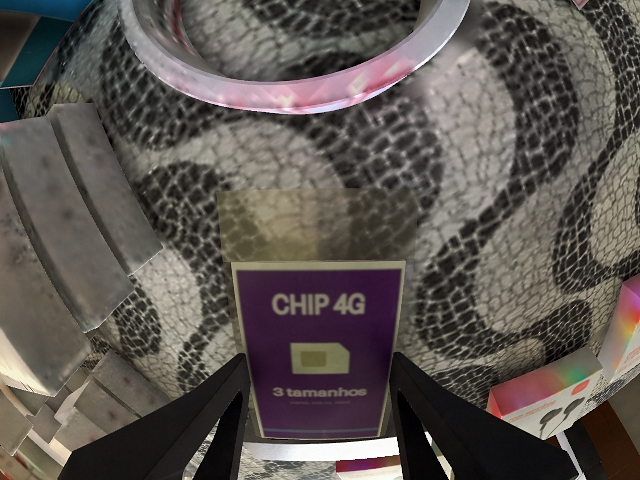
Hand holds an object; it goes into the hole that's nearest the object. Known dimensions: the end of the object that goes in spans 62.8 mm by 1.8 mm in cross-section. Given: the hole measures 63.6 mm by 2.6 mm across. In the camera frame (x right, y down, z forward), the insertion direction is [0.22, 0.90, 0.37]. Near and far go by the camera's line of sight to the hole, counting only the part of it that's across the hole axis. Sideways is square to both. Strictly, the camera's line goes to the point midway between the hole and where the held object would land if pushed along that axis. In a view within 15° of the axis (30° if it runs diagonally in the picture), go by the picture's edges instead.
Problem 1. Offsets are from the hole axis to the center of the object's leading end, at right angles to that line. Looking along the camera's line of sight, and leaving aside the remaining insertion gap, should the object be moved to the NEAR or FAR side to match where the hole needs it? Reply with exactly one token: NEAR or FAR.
FAR
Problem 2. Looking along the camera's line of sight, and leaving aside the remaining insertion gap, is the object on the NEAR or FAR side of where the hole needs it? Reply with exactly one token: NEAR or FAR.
NEAR
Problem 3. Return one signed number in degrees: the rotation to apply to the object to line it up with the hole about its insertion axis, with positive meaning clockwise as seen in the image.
5
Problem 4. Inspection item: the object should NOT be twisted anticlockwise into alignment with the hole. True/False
True
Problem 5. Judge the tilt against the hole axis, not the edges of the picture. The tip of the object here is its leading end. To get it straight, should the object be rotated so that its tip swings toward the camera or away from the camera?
Away from the camera
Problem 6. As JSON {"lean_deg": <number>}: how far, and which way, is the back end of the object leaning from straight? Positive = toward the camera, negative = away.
{"lean_deg": -2}
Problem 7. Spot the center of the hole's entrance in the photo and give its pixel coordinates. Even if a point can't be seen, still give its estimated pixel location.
(321, 437)
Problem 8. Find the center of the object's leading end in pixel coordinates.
(320, 438)
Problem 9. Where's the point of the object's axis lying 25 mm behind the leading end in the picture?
(320, 406)
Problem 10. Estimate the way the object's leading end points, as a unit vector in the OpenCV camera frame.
[0.01, 0.96, 0.27]
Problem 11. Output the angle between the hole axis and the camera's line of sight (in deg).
31
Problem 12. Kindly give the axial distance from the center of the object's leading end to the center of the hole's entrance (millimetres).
15.3
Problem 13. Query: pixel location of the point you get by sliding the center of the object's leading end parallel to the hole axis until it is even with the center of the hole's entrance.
(327, 450)
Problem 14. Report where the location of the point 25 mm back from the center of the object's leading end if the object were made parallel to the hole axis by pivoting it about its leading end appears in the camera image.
(307, 412)
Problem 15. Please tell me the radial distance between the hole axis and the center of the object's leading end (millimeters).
9.5
